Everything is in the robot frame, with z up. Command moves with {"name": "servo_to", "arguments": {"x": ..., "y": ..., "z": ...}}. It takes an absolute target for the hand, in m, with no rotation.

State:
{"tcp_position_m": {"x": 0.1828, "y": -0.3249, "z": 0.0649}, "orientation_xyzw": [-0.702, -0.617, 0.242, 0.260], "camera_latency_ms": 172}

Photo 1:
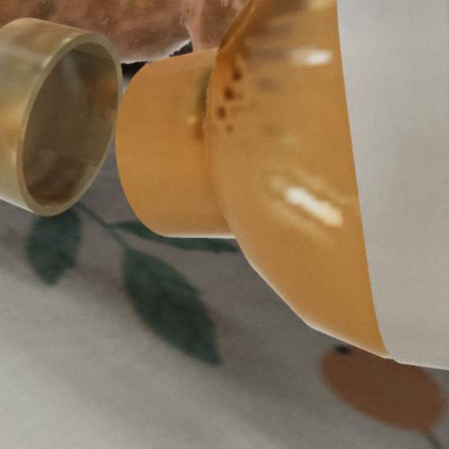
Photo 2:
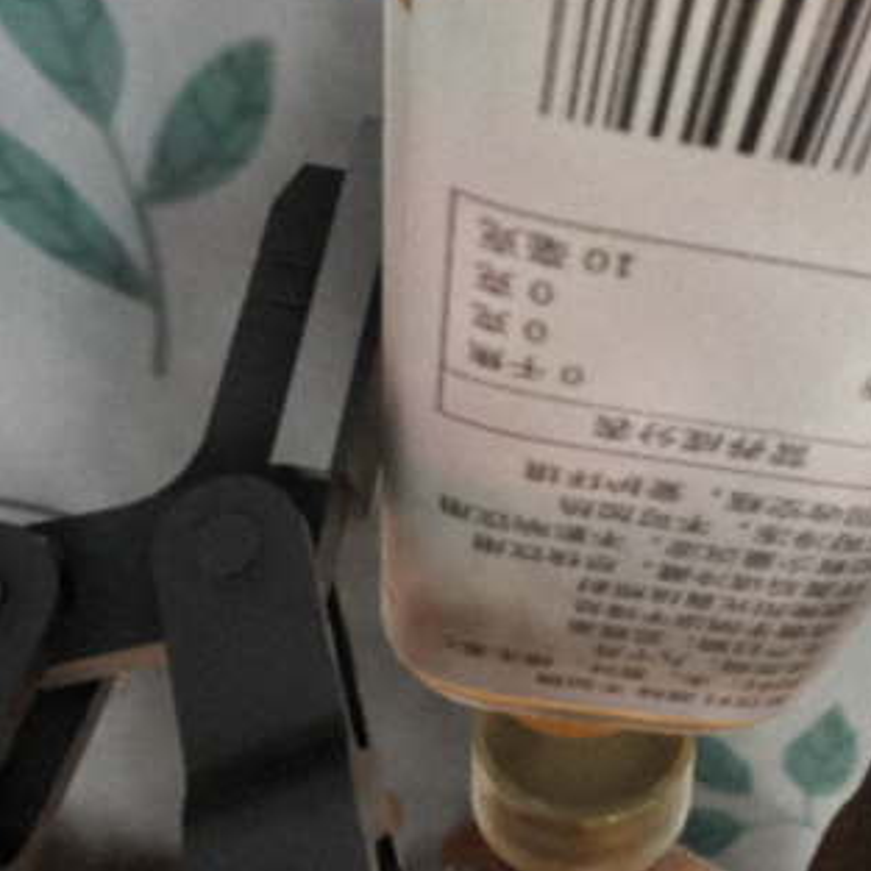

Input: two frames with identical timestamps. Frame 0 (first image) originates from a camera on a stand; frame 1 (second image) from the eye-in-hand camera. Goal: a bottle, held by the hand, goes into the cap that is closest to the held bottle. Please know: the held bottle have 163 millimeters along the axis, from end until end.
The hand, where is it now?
{"x": 0.1828, "y": -0.3249, "z": 0.0649}
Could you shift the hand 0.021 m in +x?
{"name": "servo_to", "arguments": {"x": 0.2038, "y": -0.3249, "z": 0.0649}}
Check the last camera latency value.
172 ms
